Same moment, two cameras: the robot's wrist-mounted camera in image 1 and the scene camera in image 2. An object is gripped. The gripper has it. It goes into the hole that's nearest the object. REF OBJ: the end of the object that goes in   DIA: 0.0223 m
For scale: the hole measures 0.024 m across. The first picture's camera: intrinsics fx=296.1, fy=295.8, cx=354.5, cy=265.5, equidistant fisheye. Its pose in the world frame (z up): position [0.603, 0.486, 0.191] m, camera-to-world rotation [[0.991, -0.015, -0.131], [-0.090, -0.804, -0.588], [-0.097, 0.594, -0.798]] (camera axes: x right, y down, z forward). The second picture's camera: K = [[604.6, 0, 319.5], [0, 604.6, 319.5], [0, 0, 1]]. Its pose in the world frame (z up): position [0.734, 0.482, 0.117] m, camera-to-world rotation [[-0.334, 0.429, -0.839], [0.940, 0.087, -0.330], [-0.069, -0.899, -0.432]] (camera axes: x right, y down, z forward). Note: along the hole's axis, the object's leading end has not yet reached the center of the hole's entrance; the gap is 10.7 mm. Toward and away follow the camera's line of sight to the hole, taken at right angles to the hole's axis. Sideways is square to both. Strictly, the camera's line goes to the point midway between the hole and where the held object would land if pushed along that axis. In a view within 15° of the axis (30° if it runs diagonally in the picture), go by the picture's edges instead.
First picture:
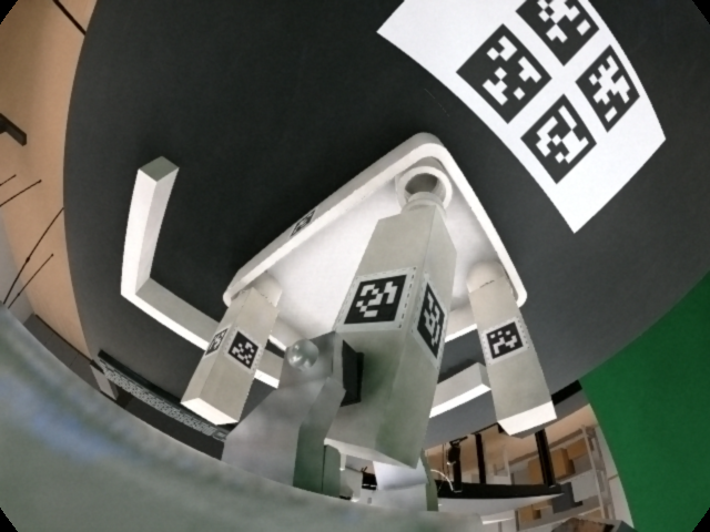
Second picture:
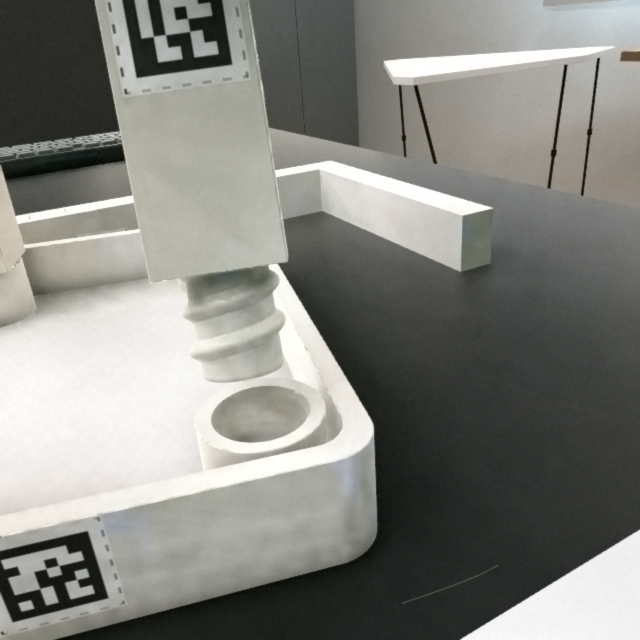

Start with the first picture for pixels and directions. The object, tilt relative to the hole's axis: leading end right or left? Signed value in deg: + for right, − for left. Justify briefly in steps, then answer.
Leading end at [425, 206]
50 mm back along its center line: [409, 272]
If it were straight, that would be at [438, 258]
The difference has a component of 32.5 px left
At about 2.38 px/mm, that's 32.5 / 2.38 = 13.7 mm
Its rear end leans asin(13.7 / 50) = 16° that way, so its leading end points right
So: 16
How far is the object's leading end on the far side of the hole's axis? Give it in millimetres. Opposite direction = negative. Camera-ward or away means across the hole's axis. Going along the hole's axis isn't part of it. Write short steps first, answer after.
The first picture: leading end at [425, 206], hole at [425, 193]
The second picture: leading end at [244, 372], hole at [260, 412]
Let g be the gap along the axis, d the offset away from the first picture's camera, and s the offset to the right in the first picture
s ≈ -1.7 mm
In the first picture it looks 7.1 mm out along the axis: 0.4 g + 0.92 d + 0.01 s = 7.1
In the second picture it looks 10.2 mm out along the axis: 0.83 g + 0.13 d - 0.54 s = 10.2
Solving: g = 10.7 mm, d = 3.1 mm
So: 3.1
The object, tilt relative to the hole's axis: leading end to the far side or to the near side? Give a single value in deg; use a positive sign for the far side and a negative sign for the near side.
-6
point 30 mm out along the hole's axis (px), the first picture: [431, 216]
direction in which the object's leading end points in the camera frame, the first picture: [0.31, -0.71, 0.63]
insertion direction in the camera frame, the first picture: [0.10, -0.59, 0.80]
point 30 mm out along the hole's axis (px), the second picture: [245, 302]
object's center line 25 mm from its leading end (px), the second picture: [226, 271]
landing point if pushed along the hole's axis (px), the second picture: [249, 408]
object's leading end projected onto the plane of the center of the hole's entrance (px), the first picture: [423, 198]
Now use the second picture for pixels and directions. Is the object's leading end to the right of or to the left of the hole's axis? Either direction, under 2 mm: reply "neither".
left
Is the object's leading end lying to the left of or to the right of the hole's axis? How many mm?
left, 2.6 mm
